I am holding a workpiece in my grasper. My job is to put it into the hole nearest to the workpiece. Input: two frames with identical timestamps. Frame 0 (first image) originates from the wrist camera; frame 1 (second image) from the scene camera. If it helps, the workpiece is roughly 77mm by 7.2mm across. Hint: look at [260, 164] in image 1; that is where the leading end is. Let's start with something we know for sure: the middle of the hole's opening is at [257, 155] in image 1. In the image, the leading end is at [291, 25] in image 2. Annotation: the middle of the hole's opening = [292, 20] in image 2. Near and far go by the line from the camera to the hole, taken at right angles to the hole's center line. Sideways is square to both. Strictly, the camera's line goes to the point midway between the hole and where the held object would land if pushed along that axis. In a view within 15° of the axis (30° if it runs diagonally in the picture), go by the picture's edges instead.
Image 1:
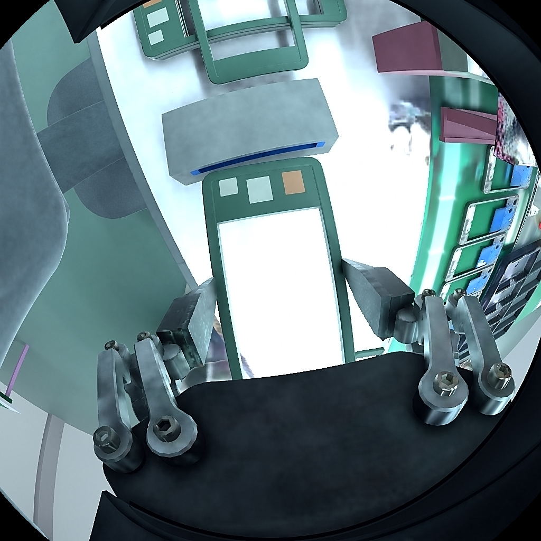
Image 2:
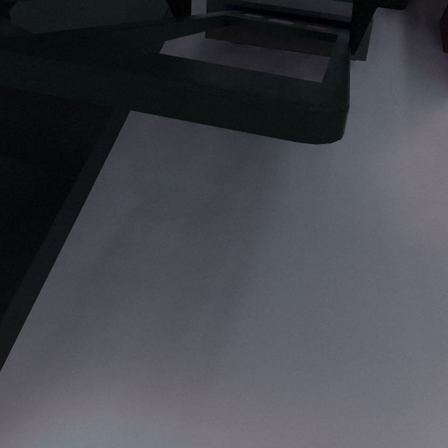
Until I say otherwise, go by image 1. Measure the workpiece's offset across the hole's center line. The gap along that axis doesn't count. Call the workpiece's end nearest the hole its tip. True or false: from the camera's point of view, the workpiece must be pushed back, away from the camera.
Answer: False
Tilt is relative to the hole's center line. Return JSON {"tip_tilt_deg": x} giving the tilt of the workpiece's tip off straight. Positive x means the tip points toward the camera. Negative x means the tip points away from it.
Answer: {"tip_tilt_deg": -9.1}
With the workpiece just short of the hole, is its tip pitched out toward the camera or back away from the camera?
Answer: Back away from the camera
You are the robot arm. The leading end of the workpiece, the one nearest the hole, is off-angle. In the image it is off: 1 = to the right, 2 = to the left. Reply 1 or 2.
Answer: 1
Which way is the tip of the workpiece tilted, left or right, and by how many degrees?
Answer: Right, 3.3 degrees
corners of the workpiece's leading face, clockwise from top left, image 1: [206, 172], [313, 155], [312, 160], [209, 176]
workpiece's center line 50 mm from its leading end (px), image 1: [273, 239]
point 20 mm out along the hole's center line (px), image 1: [264, 184]
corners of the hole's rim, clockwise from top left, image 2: [233, 5], [351, 22], [349, 34], [232, 17]
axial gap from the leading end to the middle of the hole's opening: 5.5 mm
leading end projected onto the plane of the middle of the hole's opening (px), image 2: [292, 23]
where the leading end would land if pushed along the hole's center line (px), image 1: [258, 156]
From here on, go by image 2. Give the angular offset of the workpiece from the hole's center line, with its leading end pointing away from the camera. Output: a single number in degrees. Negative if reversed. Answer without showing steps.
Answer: 7.3
